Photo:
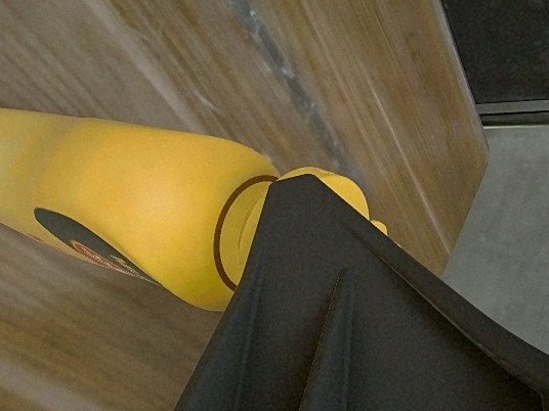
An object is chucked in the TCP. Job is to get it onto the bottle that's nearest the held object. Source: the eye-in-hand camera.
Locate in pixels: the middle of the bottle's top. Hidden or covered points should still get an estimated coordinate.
(278,239)

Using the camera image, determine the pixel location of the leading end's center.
(296,237)

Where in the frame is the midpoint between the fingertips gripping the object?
(329,217)

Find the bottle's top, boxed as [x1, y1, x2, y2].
[236, 184, 313, 294]

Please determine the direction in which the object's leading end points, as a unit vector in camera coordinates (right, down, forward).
[-0.73, -0.24, 0.64]

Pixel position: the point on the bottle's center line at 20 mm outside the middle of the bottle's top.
(327,251)

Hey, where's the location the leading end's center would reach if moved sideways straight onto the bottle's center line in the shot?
(328,251)

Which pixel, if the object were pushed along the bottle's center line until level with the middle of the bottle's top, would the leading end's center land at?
(245,225)

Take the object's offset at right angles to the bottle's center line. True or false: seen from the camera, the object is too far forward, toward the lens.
True

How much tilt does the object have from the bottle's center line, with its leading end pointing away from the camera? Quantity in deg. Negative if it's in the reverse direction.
1

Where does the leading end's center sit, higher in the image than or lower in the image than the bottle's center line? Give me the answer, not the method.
higher

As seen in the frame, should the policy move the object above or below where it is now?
Below
